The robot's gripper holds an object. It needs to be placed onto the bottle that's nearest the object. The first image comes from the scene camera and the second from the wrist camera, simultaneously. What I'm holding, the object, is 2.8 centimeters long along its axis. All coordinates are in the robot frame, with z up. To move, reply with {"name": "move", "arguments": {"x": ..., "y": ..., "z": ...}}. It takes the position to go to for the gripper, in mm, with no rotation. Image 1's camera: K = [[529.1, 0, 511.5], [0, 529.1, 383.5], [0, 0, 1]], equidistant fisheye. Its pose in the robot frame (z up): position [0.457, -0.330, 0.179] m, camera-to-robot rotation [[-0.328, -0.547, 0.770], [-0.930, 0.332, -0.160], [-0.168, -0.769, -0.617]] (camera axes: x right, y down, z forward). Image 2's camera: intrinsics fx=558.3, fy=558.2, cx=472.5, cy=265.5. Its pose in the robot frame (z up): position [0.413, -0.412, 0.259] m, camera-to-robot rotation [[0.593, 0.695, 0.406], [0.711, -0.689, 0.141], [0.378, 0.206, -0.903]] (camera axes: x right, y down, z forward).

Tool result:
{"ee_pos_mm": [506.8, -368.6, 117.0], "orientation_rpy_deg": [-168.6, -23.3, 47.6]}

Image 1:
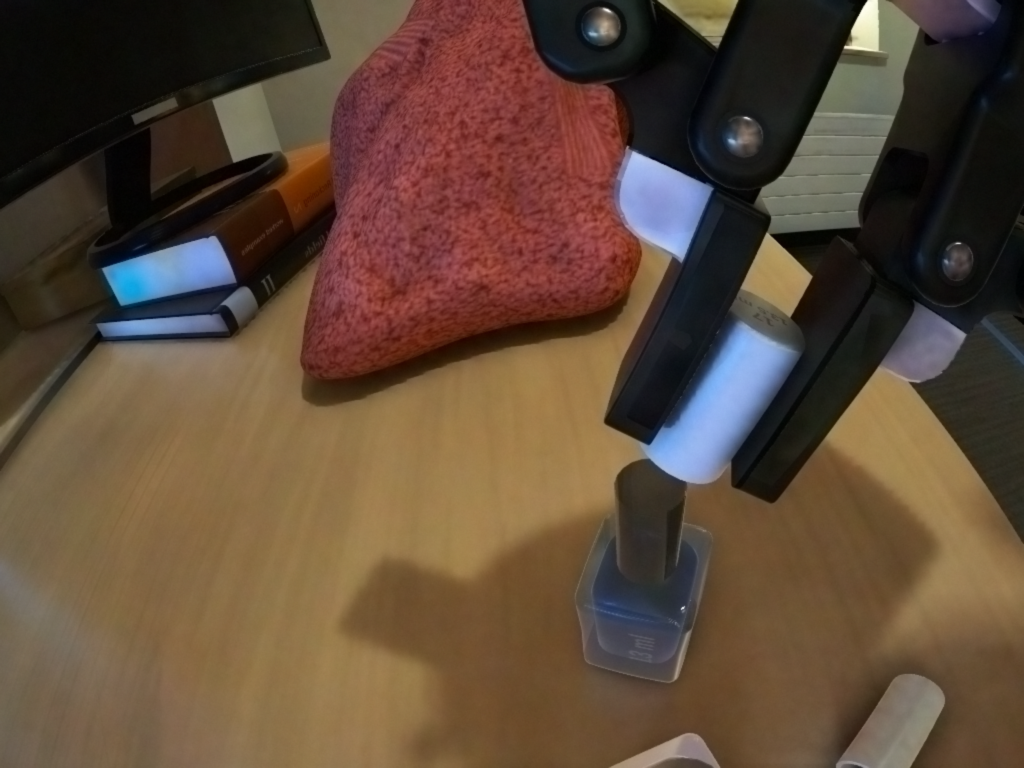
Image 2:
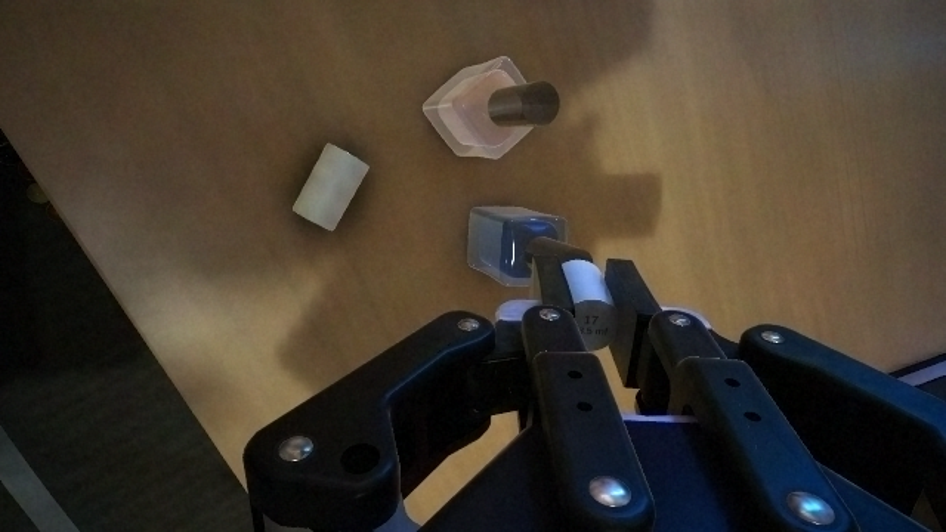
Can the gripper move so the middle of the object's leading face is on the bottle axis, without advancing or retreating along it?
{"name": "move", "arguments": {"x": 507.0, "y": -362.8, "z": 117.0}}
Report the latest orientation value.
[-168.6, -23.3, 47.6]
